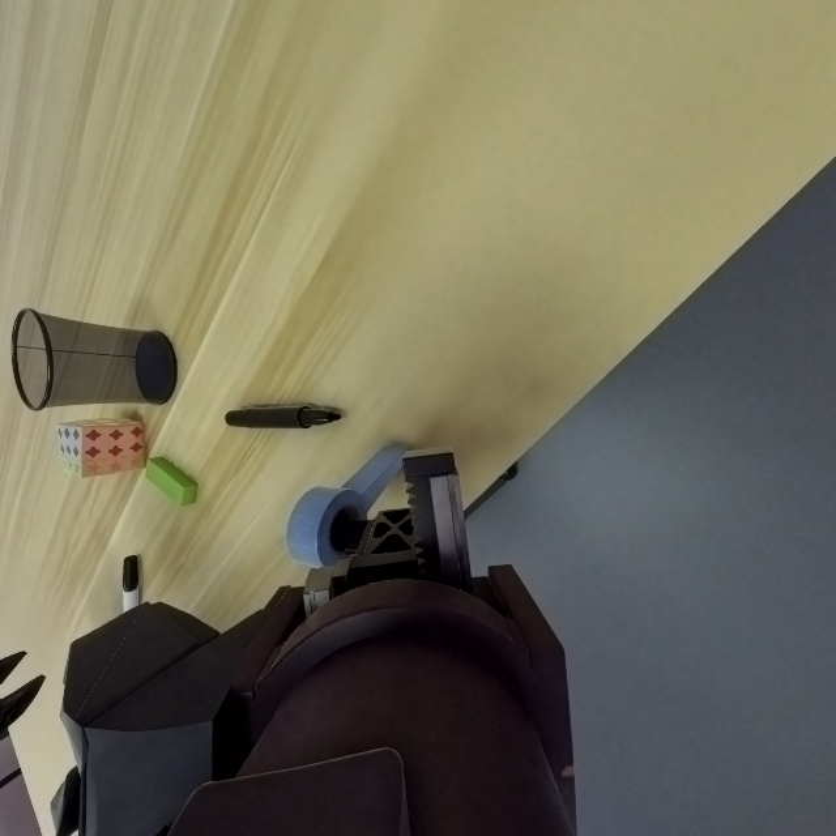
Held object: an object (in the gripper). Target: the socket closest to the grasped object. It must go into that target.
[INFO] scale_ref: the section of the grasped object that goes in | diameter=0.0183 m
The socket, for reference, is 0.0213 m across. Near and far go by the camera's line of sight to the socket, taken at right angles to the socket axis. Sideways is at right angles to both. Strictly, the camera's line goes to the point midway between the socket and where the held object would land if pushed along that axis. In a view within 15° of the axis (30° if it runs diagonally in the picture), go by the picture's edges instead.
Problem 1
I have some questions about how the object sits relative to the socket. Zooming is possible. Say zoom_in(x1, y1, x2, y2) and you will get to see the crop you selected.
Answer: zoom_in(300, 470, 440, 610)
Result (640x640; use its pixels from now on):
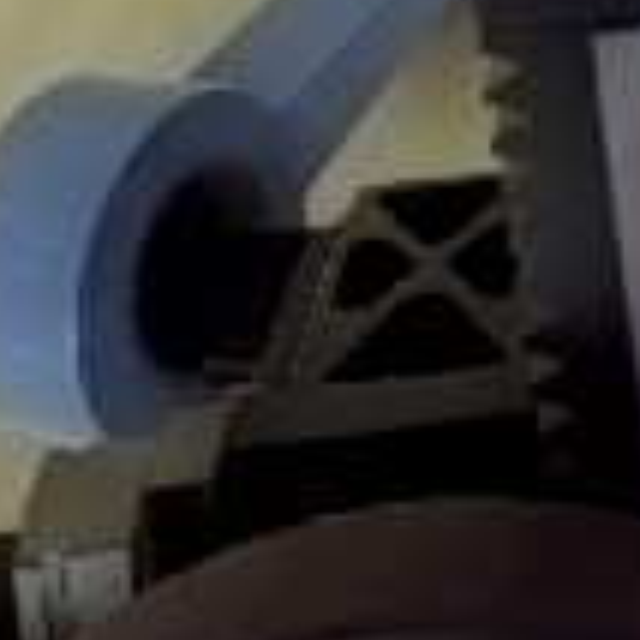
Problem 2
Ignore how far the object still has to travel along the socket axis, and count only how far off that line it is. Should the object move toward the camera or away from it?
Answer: toward
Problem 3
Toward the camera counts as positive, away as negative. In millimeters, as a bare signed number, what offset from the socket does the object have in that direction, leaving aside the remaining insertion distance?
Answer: -5.3
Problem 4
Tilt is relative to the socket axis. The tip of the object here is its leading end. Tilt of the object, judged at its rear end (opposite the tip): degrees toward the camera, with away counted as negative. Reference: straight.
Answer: -4°
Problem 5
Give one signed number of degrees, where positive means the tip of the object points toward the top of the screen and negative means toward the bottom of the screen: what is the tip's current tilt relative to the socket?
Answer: -7
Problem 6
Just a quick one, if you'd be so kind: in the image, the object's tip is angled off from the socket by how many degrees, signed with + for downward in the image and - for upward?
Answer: +7°
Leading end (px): (243, 312)
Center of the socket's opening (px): (203, 268)
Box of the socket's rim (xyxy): [135, 166, 264, 375]
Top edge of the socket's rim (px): (229, 167)
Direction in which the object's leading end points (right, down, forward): [-0.94, 0.09, 0.33]
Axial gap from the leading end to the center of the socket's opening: 2.6 mm
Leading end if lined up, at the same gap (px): (223, 272)
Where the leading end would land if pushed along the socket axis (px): (223, 308)
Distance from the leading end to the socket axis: 6.4 mm
